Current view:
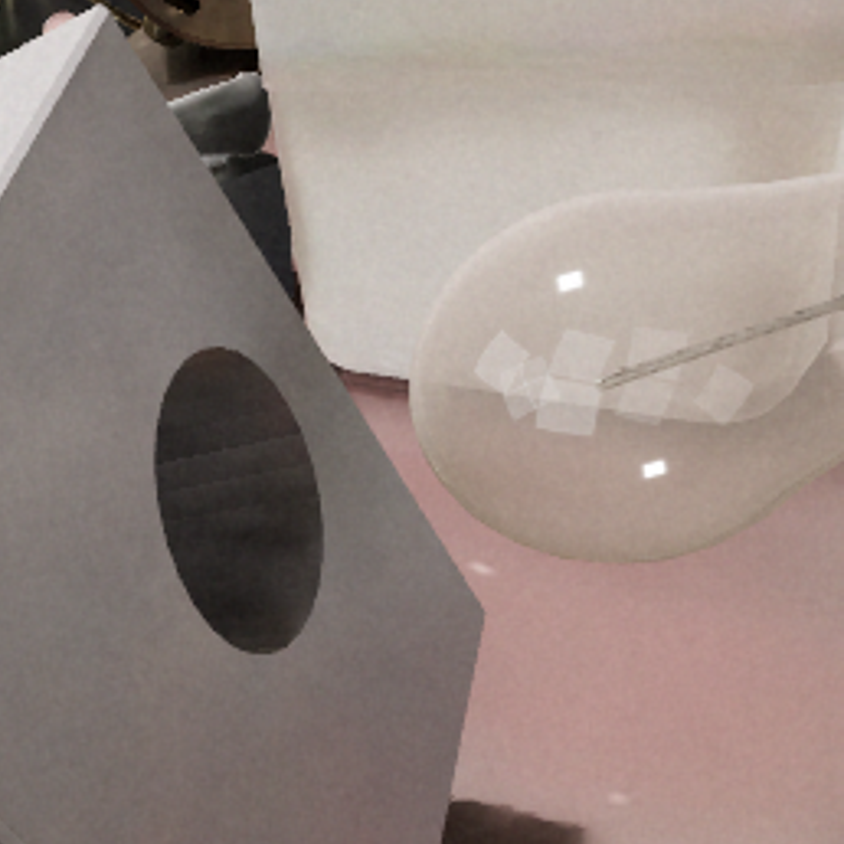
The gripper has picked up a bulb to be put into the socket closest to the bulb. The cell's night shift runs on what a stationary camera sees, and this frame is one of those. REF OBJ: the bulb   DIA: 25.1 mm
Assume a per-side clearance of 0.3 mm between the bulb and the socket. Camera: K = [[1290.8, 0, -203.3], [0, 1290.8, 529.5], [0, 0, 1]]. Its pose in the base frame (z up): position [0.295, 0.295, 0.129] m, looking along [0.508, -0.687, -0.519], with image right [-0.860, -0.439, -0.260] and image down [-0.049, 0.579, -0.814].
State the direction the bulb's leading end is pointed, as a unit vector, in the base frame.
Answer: [0.88, -0.10, -0.46]

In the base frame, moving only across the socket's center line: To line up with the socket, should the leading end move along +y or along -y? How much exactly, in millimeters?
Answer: 2.5 mm +y

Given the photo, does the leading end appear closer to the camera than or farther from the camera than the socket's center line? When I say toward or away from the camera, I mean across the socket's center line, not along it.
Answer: Farther

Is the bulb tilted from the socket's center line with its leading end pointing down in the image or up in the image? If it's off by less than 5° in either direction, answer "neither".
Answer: Down

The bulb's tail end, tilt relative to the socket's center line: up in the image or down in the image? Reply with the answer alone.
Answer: Up

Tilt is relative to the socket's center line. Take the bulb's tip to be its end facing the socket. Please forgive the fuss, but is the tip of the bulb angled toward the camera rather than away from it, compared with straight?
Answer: No

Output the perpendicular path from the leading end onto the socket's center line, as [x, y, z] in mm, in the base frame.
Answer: [0.1, 2.5, -0.7]

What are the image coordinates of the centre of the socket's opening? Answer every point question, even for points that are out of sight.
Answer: [245, 499]

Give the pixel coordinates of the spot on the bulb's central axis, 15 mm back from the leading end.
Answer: [652, 366]

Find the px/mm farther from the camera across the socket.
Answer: 6.2

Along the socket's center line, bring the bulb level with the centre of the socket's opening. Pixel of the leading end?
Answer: [251, 475]

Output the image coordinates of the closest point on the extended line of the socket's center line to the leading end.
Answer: [428, 465]

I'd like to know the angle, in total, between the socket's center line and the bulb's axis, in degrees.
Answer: 8
